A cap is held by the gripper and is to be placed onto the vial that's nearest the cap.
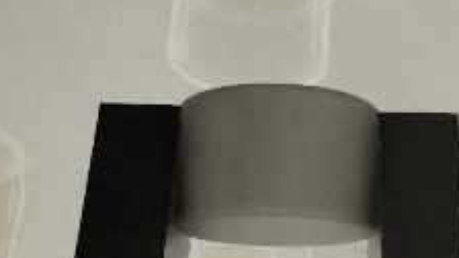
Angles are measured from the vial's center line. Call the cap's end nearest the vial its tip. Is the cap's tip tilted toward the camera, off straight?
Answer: Yes.
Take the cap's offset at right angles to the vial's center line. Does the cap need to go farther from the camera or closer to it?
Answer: Closer to the camera, by 2.2 mm.
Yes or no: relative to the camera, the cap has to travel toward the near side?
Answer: Yes
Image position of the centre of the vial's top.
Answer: (247, 72)
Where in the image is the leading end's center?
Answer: (280, 110)
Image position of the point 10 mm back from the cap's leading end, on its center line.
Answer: (275, 210)
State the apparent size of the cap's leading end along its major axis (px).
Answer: 202 px
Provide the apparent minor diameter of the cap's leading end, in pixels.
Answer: 54 px
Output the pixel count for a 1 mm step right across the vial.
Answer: 10.0
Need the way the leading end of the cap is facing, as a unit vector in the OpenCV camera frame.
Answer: [0.01, -0.92, 0.38]
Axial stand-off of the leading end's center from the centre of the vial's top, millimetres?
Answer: 3.0 mm
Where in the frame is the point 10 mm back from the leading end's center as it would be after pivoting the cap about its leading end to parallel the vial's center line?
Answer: (275, 204)
